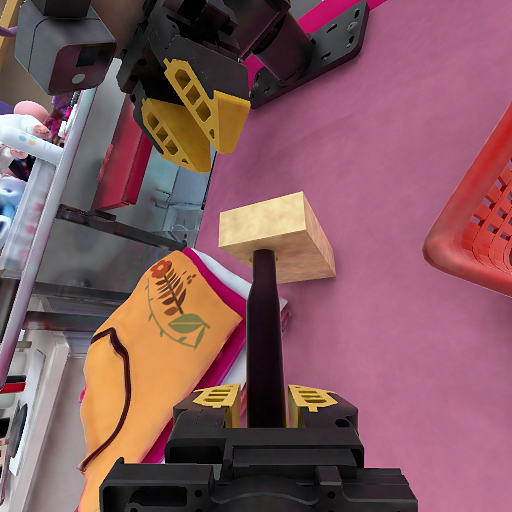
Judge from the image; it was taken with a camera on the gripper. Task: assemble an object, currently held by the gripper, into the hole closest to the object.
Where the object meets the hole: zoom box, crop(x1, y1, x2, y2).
crop(200, 220, 330, 350)
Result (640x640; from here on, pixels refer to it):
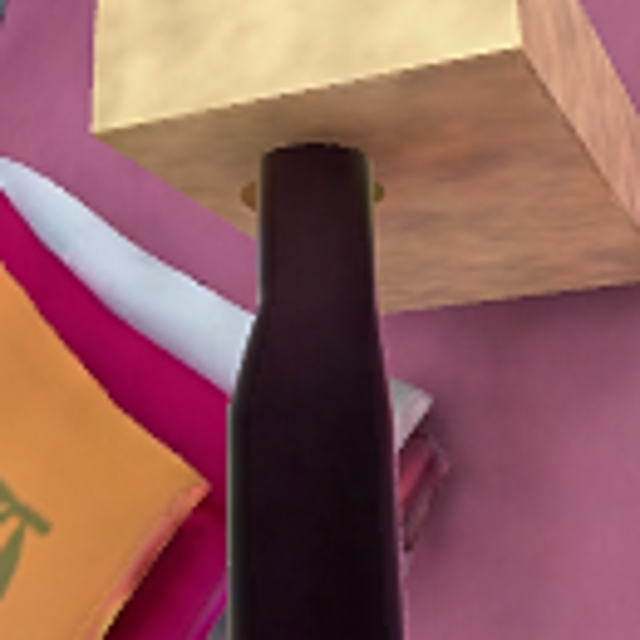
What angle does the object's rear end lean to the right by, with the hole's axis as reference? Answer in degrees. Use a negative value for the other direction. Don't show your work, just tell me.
-1
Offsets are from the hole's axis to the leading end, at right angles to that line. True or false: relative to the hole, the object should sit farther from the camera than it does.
True
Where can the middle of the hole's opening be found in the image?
(312, 195)
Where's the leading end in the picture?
(313, 159)
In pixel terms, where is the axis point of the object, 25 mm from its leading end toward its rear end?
(313, 317)
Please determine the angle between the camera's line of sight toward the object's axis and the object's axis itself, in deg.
69
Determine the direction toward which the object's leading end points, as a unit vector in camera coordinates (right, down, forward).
[0.01, -0.94, 0.35]
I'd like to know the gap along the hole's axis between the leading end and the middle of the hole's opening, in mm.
0
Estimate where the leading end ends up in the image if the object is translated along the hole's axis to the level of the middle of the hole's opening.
(313, 157)
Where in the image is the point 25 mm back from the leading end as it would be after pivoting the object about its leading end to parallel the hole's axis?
(317, 317)
